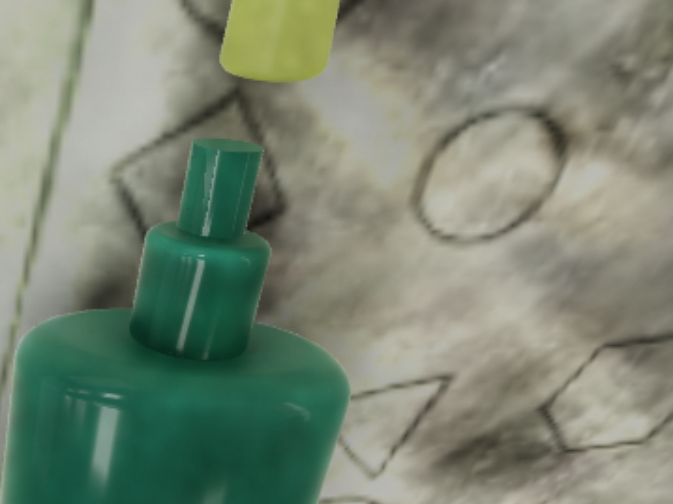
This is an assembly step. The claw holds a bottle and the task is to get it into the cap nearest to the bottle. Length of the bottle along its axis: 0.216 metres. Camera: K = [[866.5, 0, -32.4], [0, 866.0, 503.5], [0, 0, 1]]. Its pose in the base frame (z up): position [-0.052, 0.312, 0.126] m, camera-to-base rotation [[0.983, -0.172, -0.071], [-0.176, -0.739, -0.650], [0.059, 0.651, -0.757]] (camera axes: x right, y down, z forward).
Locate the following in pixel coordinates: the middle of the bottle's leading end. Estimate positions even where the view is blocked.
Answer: (227, 144)

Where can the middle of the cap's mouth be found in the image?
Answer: (271, 69)

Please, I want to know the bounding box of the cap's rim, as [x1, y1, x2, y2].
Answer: [228, 58, 315, 81]

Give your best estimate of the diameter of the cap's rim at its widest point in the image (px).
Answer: 88 px

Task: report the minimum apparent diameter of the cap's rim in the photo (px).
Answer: 23 px

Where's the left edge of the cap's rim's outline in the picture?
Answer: (227, 66)

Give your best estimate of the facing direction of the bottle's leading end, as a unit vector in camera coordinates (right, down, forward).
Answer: [0.06, -0.84, -0.54]

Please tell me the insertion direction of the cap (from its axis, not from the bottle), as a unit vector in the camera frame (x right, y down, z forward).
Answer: [0.00, -0.76, -0.65]

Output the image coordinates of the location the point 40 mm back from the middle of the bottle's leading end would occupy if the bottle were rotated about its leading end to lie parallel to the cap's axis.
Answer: (177, 414)

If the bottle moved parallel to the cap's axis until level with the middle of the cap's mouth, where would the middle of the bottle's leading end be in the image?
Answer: (242, 66)

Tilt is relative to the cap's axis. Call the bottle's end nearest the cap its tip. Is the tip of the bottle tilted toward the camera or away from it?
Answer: away

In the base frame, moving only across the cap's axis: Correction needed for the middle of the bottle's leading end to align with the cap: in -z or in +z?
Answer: +z

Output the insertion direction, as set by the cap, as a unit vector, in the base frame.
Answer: [0.17, 0.98, 0.00]

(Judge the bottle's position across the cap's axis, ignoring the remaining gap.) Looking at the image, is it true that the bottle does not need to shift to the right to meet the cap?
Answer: No

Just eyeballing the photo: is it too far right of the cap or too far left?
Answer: It's too far left.

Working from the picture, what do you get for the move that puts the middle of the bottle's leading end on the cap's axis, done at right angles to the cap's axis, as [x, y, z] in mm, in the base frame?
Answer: [2.9, -0.5, 1.2]

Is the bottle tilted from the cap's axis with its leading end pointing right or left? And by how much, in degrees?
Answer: right, 1°

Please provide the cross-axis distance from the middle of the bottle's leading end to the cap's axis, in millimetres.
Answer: 3.2 mm
